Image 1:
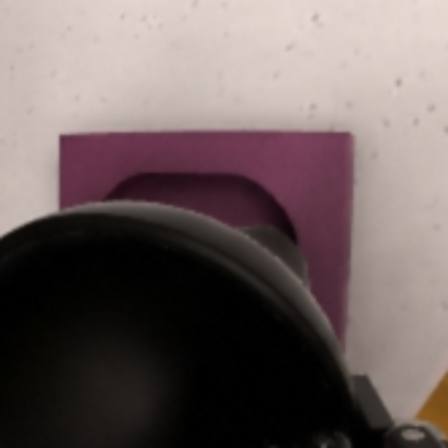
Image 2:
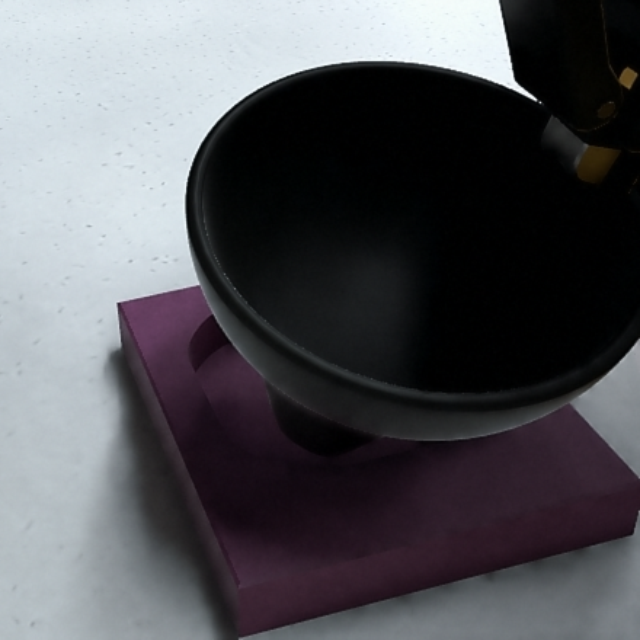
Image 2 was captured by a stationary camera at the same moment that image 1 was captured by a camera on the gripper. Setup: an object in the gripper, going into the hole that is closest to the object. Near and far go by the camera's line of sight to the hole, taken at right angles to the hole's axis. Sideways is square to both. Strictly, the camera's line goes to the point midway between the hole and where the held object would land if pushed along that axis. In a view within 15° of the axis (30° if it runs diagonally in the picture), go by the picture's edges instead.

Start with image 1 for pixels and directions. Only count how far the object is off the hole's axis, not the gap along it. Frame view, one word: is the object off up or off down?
down

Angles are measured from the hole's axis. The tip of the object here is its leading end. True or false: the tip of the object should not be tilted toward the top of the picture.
True

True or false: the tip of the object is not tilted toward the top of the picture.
False

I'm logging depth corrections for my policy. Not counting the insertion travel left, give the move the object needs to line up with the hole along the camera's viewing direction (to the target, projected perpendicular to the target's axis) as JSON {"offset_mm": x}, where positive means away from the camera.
{"offset_mm": 5}

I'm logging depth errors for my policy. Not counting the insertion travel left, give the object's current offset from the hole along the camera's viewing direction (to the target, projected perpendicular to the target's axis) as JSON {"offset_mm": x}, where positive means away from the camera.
{"offset_mm": -5}

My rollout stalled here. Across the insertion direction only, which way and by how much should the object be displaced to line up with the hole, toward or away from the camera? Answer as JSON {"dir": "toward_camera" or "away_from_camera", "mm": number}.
{"dir": "away_from_camera", "mm": 5}
